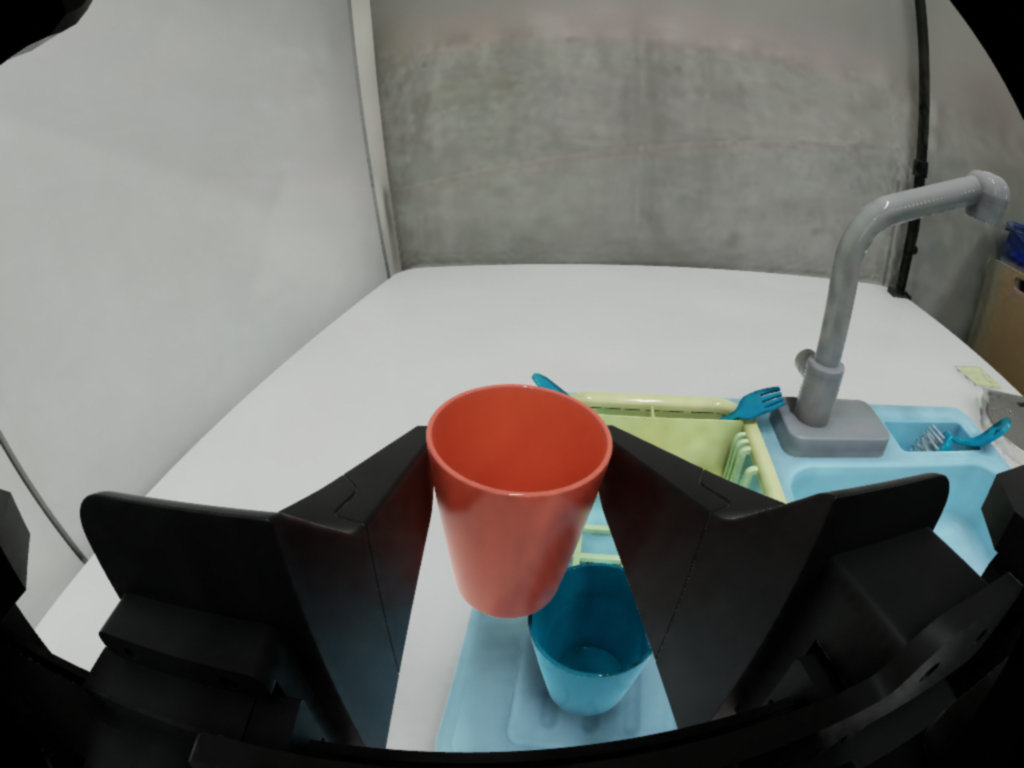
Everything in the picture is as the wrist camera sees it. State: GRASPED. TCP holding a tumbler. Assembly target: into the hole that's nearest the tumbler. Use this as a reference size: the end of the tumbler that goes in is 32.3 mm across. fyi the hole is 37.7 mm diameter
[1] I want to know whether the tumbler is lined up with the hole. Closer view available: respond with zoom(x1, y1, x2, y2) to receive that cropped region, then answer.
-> zoom(310, 298, 780, 768)
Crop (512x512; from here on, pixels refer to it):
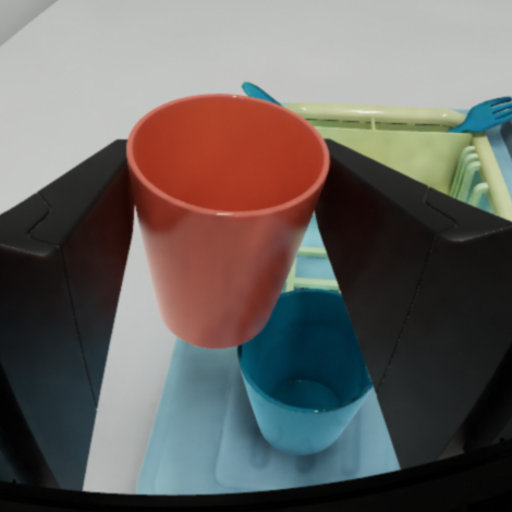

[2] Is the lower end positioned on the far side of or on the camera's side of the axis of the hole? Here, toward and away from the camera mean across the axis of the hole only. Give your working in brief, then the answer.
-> Lower end at [214, 302], hole at [312, 345]
Gap along the axis ≈ 10.1 mm
Pushed straight in, it lands at [217, 322]
Its miss has a component of 26.5 px away from the camera
Scale that way ≈ 2.97 px/mm
Offset = 26.5 / 2.97 = 8.9 mm
=> far side

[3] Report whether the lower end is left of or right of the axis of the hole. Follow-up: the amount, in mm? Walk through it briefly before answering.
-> Lower end at [214, 302], hole at [312, 345]
Gap along the axis ≈ 10.1 mm
Pushed straight in, it lands at [217, 322]
Its miss has a component of 94.9 px left
Scale that way ≈ 3.62 px/mm
Offset = 94.9 / 3.62 = 26.2 mm
=> 26.2 mm left

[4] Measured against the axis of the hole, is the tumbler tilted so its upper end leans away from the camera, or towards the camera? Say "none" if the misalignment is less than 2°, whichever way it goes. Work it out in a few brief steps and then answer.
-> If it were straight, the tumbler would be seen about 36° from end-on
It's seen about 36° from end-on
Its upper end leans 36 - 36 = 0°
=> none

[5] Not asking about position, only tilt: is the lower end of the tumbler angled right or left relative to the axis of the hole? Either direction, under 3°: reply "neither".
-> left

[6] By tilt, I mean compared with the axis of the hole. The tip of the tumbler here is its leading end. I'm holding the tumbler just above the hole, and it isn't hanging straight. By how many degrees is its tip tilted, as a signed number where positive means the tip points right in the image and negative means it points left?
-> -8°
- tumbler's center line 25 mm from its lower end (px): [220, 240]
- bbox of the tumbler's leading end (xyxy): [156, 260, 271, 350]
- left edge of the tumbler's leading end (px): [157, 297]
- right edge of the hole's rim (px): [381, 340]
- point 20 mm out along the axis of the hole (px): [317, 305]
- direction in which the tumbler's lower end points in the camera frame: [-0.06, 0.86, 0.50]
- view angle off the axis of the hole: 30°
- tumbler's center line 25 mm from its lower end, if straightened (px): [205, 241]
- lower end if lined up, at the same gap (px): [314, 326]
